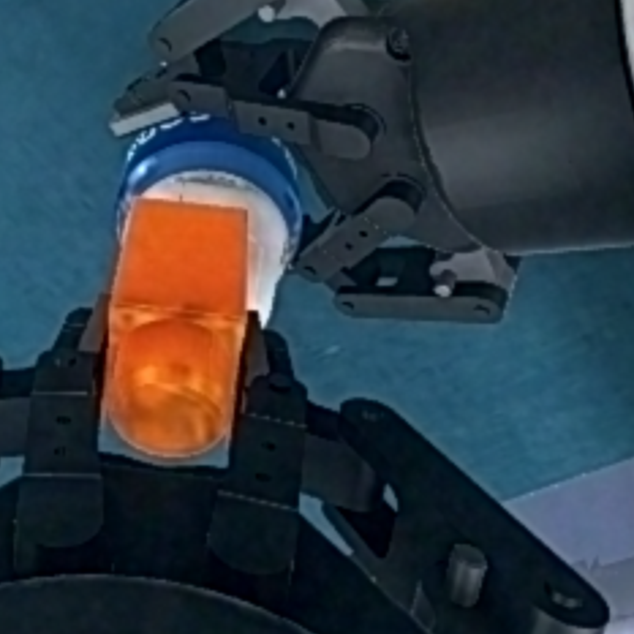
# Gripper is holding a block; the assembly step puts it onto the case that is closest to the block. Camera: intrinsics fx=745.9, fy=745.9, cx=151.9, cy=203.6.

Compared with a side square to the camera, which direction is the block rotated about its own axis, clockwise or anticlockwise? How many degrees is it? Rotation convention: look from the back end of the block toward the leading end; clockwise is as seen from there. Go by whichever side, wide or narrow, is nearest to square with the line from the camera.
0°
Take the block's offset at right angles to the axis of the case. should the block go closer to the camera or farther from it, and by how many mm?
farther from the camera, 4.8 mm
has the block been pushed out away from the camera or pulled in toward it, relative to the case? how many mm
pulled in toward the camera, 4.8 mm
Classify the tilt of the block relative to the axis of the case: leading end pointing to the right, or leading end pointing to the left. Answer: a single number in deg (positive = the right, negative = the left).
-1
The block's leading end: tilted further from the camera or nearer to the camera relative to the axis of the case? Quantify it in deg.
Nearer, 4°
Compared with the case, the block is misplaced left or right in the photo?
Left
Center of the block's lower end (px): (180, 289)
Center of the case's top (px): (200, 285)
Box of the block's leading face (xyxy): [124, 194, 247, 370]
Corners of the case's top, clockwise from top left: (148, 219), (269, 235), (248, 346), (139, 330)
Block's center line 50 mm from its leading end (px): (164, 436)
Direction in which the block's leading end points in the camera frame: [0.11, -0.57, 0.81]
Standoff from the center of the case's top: 9.4 mm
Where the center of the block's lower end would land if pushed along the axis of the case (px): (183, 270)
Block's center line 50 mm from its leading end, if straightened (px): (160, 425)
